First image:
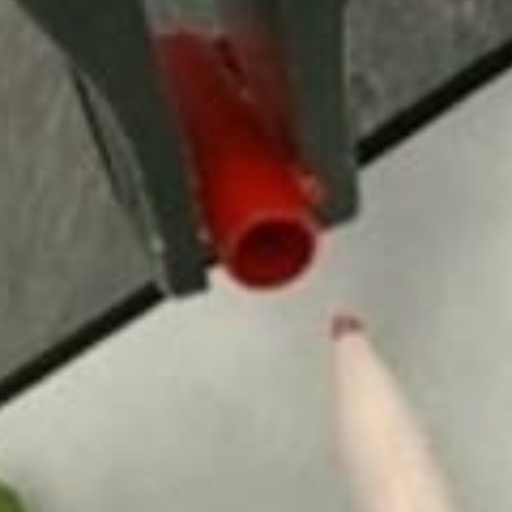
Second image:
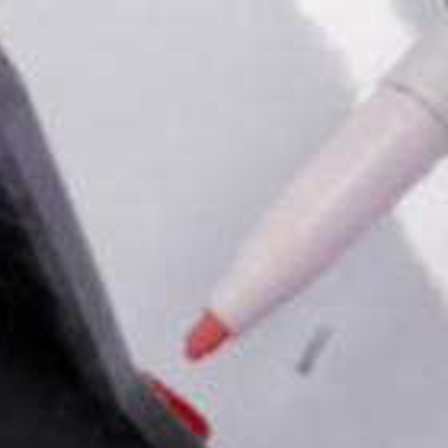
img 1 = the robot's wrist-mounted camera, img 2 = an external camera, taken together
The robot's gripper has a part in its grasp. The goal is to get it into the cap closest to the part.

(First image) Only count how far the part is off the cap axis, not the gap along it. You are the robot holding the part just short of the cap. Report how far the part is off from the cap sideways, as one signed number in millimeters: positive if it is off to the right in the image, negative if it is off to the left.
+3 mm
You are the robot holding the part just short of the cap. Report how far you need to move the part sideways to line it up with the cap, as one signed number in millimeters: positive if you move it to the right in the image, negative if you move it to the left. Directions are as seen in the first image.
-3 mm
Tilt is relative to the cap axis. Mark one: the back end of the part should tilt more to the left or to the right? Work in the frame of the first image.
right
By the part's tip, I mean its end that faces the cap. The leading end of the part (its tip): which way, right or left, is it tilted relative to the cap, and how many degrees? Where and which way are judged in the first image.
Right, 8°
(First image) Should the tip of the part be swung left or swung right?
It should be swung left.
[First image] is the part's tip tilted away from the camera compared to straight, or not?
no
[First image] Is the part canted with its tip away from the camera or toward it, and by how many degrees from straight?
Tip toward the camera, 6°
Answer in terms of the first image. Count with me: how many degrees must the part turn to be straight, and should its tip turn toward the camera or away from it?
6 degrees, away from the camera.
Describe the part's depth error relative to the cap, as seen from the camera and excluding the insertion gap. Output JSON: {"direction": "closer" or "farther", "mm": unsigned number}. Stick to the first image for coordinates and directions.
{"direction": "farther", "mm": 7}
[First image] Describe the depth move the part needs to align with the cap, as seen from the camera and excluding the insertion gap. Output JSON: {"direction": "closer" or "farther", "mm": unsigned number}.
{"direction": "closer", "mm": 7}
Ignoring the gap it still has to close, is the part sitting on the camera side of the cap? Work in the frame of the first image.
No
